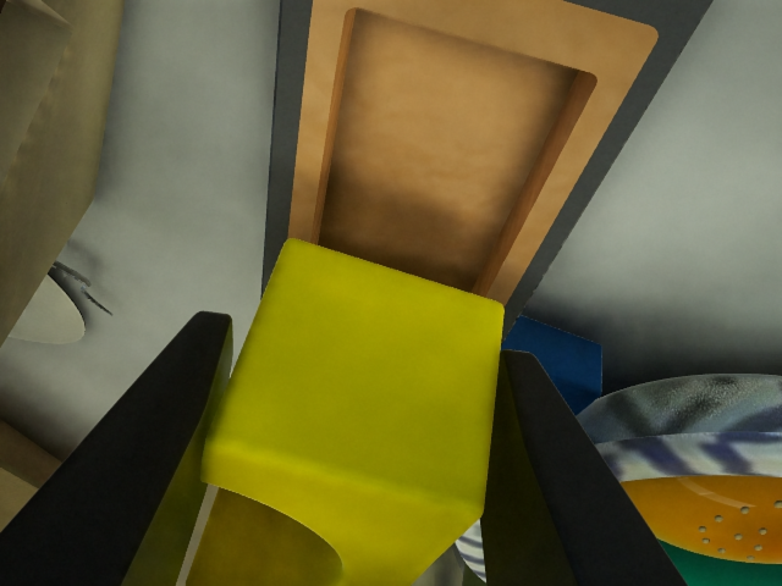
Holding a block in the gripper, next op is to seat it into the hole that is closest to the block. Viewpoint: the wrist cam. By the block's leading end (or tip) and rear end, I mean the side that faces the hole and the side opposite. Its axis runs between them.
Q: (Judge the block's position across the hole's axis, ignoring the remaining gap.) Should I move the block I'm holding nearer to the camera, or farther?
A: I should move it nearer.
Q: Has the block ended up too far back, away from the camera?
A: Yes
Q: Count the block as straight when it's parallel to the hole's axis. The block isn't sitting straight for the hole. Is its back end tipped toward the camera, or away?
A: Toward
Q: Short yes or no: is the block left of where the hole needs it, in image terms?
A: Yes
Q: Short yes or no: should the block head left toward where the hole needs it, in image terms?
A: No
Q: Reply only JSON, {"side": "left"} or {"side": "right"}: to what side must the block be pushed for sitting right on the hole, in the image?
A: {"side": "right"}
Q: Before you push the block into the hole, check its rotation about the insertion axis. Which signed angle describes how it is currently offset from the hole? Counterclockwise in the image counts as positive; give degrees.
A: -4°
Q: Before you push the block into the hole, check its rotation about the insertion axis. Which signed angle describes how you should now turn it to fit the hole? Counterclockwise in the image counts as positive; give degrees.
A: +4°
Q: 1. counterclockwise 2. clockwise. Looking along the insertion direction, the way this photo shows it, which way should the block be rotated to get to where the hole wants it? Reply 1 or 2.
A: 1
